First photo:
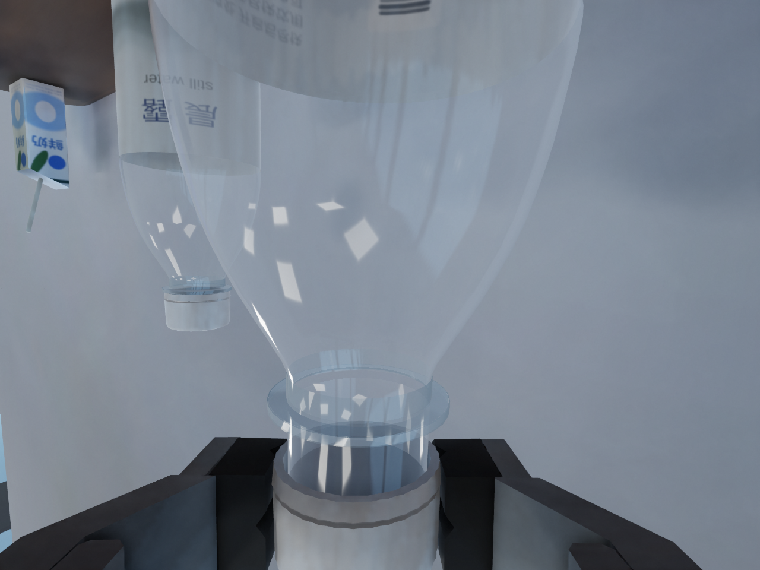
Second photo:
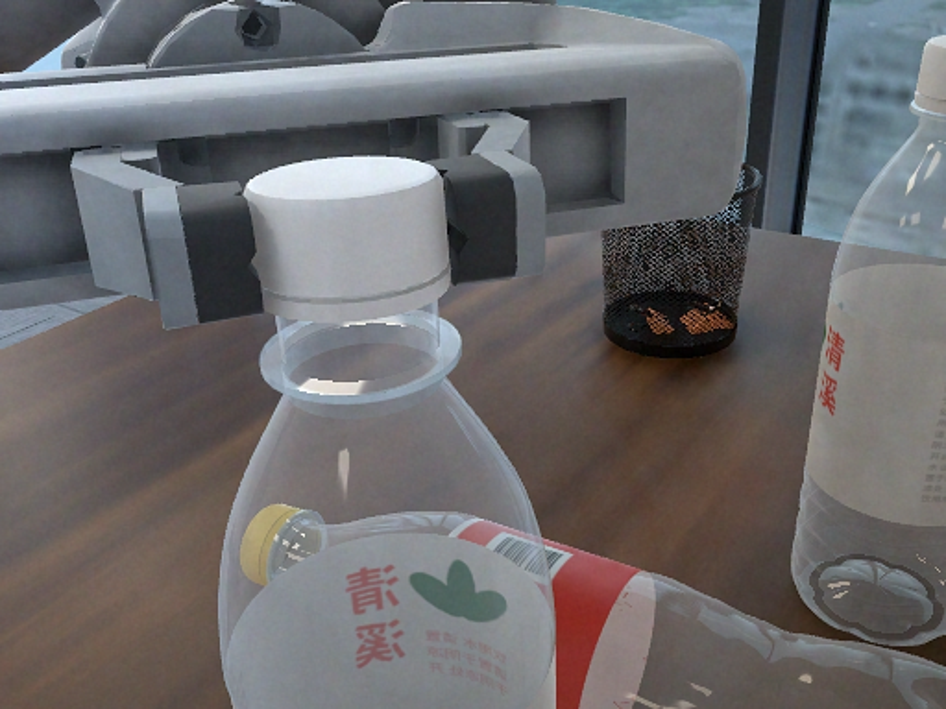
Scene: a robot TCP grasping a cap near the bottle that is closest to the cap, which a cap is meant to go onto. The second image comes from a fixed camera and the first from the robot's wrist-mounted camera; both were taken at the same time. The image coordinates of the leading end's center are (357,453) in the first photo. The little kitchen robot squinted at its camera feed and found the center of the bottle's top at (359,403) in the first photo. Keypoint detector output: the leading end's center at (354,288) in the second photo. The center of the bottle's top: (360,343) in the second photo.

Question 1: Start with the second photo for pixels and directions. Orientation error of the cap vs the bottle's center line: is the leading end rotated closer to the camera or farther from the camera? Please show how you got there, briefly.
If it were straight, the cap would be seen about 67° from end-on
It's seen about 72° from end-on
Its back end leans 72 - 67 = 5° farther from the camera, so its leading end points closer to the camera
So: Closer

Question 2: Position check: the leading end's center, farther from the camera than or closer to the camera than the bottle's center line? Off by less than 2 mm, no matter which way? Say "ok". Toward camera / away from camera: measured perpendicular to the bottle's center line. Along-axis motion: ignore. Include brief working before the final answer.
Leading end at (354,288), bottle at (360,343)
Gap along the axis ≈ 9.9 mm
Pushed straight on, it lands at (359,343)
Its miss has a component of 0.3 px farther from the camera
Scale that way ≈ 2.65 px/mm
Offset = 0.3 / 2.65 = 0.1 mm
So: ok

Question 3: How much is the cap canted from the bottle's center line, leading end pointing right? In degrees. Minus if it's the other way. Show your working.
Leading end at (354,288)
10 mm back along its center line: (348,227)
If it were straight, that would be at (347,229)
The difference has a component of 0.5 px right
At about 6.46 px/mm, that's 0.5 / 6.46 = 0.1 mm
Its back end leans asin(0.1 / 10) = 1° that way, so its leading end points left
So: -1

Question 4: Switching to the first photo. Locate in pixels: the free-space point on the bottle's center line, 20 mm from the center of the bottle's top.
(357,502)

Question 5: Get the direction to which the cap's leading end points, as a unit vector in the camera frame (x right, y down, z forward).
[0.01, -1.00, -0.05]

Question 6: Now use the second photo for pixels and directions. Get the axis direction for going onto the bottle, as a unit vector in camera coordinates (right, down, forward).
[0.04, 0.89, 0.46]

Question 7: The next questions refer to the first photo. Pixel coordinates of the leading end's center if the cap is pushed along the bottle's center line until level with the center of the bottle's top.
(358,403)

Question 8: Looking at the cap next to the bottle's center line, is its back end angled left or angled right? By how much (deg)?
Right, 1°
